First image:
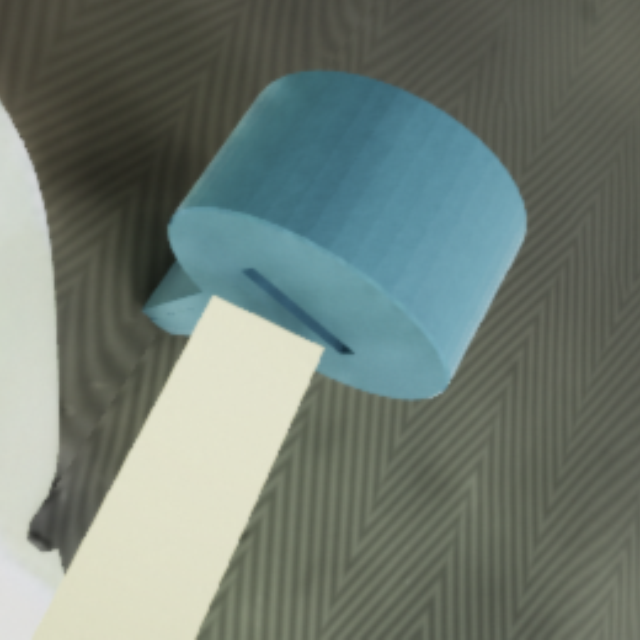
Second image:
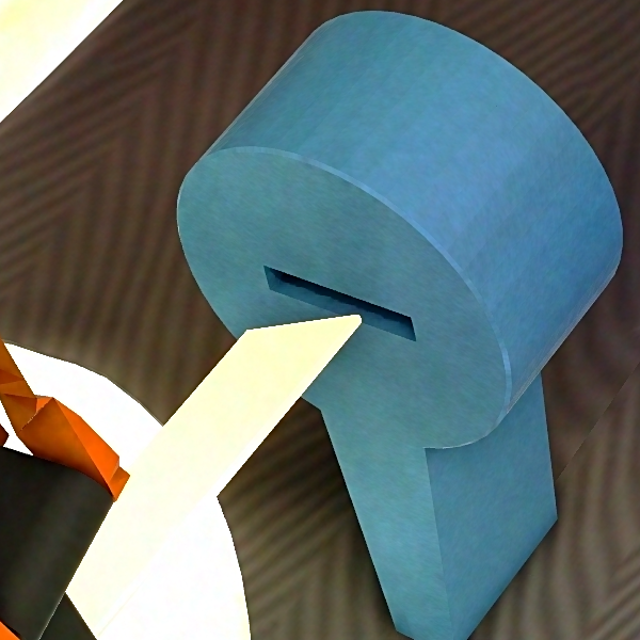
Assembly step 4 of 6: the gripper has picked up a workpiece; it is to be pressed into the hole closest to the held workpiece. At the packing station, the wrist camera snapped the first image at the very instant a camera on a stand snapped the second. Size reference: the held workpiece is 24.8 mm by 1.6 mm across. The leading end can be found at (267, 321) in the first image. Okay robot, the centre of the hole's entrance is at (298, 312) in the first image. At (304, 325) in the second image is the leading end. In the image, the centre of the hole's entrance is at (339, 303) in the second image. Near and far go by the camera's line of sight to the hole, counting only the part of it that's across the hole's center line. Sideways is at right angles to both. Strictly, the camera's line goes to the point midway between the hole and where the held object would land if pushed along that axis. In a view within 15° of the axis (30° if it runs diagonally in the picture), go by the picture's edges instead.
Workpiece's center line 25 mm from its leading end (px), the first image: (214, 432)
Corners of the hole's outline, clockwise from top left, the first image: (240, 270), (252, 267), (355, 353), (339, 353)
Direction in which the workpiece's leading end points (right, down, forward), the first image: [0.44, -0.82, 0.37]
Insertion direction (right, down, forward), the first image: [0.53, -0.79, 0.30]
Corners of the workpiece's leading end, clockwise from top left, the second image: (247, 328), (358, 313), (362, 321), (252, 336)
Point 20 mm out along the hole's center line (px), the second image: (269, 386)
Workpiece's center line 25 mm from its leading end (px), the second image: (222, 421)
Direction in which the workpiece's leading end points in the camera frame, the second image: [0.49, -0.59, 0.65]
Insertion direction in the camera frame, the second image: [0.53, -0.65, 0.55]
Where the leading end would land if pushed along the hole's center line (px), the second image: (322, 304)
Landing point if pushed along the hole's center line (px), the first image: (280, 301)
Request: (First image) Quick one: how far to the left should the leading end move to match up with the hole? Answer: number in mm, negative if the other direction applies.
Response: -4
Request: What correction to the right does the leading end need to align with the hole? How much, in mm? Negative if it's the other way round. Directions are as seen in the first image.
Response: 4
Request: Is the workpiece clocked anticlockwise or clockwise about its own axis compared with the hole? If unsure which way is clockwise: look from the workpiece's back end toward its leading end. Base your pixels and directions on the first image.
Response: Anticlockwise
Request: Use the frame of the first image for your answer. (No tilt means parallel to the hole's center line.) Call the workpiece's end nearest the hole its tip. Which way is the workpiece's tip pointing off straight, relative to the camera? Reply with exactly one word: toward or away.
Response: away
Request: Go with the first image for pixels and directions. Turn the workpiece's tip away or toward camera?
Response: toward
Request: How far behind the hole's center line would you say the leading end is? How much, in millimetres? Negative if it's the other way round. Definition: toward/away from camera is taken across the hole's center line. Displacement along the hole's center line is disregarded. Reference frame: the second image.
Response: 4
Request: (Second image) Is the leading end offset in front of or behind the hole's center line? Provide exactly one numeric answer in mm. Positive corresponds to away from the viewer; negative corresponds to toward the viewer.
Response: 4
